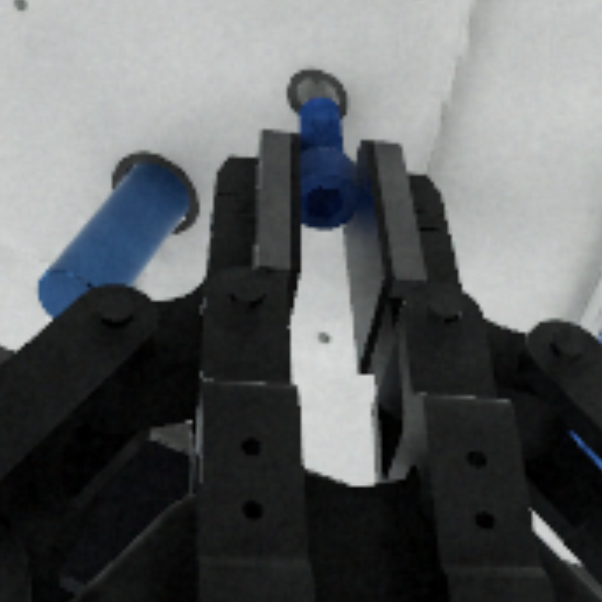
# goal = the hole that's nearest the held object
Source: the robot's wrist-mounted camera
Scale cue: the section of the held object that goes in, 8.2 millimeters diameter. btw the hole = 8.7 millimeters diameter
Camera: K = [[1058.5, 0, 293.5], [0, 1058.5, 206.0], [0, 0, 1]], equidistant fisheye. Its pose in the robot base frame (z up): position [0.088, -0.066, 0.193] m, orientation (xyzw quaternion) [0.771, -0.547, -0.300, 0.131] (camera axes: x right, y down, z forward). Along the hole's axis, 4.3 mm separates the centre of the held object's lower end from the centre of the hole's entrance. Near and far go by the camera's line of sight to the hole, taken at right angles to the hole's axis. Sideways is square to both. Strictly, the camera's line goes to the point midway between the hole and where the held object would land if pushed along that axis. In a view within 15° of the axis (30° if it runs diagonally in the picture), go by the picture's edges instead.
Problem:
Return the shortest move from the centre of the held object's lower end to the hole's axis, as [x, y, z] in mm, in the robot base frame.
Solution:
[0.4, 2.1, 0.0]
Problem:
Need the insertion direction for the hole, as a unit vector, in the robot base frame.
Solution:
[0.00, 0.00, -1.00]
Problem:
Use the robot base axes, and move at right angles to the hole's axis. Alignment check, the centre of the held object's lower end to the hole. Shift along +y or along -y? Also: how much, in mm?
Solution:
2.1 mm +y
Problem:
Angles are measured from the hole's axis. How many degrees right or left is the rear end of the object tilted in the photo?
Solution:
18.4° right.
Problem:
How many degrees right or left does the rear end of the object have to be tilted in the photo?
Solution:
18.4° left.
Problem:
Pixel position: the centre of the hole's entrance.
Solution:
[317, 97]
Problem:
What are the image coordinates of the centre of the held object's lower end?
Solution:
[319, 112]
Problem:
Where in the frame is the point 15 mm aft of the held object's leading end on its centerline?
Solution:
[321, 157]
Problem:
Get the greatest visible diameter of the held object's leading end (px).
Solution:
42
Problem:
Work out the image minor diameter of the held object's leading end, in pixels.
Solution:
34
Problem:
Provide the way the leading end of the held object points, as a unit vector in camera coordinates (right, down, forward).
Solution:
[0.00, -0.62, 0.79]
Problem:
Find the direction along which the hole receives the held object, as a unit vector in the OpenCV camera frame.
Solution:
[0.32, -0.53, 0.79]
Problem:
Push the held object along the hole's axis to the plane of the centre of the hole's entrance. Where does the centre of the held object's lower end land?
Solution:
[326, 102]
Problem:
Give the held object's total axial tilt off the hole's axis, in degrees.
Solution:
19.1
